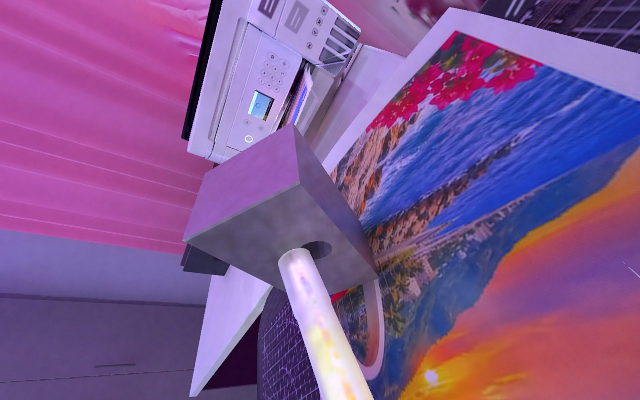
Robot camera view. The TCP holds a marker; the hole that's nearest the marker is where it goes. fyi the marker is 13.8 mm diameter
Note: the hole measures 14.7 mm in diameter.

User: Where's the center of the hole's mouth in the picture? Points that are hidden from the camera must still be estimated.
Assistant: (315, 250)
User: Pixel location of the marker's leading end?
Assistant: (293, 256)
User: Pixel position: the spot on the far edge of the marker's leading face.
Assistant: (294, 265)
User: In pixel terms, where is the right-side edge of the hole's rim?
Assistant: (332, 248)
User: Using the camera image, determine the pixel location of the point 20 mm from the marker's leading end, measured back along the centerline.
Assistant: (310, 301)
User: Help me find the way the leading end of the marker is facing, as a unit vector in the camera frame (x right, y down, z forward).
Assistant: [-0.39, -0.64, 0.67]
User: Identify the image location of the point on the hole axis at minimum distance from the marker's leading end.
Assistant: (315, 255)
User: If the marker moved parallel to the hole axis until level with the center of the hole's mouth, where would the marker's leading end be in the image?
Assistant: (293, 252)
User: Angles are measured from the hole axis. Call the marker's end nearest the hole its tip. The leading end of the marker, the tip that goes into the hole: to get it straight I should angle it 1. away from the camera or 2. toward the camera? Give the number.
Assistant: 2
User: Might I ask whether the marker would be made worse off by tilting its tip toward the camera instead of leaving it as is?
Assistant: No
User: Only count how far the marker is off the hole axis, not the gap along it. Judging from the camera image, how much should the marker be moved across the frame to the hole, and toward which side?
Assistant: 9.5 mm toward the right
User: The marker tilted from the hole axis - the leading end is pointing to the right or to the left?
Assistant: left
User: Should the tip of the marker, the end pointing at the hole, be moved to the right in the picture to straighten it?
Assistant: Yes
